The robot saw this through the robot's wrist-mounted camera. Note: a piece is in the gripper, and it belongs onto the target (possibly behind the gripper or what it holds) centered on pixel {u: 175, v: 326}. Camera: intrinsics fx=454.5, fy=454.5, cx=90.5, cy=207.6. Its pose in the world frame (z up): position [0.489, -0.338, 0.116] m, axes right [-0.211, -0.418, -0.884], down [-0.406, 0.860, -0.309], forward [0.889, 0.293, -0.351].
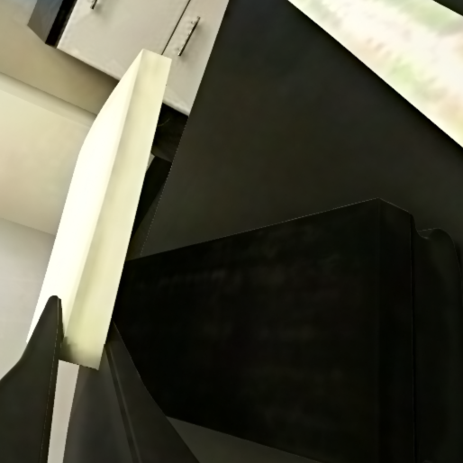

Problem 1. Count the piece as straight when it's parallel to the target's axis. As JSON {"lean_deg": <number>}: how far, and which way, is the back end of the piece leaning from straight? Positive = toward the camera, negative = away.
{"lean_deg": -12}
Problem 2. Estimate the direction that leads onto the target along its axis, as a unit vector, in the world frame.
[0.00, 0.00, -1.00]
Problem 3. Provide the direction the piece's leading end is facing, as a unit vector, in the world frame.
[-0.19, -0.09, -0.98]
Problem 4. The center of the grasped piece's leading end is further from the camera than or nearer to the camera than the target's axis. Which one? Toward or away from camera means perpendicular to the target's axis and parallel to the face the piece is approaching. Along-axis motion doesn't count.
further
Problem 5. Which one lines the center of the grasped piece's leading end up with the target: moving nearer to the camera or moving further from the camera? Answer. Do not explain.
nearer
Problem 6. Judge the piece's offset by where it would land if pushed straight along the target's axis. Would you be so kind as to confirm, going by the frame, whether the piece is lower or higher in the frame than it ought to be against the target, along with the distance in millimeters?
Higher, 21.7 mm
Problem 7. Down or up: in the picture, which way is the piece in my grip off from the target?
up
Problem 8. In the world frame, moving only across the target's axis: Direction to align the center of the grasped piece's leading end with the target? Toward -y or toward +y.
+y
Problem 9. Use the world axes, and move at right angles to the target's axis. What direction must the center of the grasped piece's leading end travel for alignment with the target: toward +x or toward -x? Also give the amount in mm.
-x, 17.6 mm
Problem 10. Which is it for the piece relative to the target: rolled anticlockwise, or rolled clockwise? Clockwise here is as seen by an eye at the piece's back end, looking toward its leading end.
clockwise
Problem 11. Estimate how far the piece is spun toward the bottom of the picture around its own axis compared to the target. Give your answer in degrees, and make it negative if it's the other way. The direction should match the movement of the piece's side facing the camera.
3
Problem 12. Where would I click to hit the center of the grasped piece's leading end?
[100, 230]
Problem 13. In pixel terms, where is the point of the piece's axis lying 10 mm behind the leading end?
[69, 220]
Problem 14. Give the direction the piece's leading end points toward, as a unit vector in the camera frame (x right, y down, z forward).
[0.94, 0.30, 0.15]
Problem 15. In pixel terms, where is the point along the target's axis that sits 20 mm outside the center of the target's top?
[120, 311]
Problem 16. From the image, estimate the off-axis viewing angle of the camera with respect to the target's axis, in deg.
55 degrees
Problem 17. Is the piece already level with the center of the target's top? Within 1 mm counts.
no
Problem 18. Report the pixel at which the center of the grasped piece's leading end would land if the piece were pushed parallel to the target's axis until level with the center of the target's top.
[177, 256]
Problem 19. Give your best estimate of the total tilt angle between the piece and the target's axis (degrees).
12 degrees
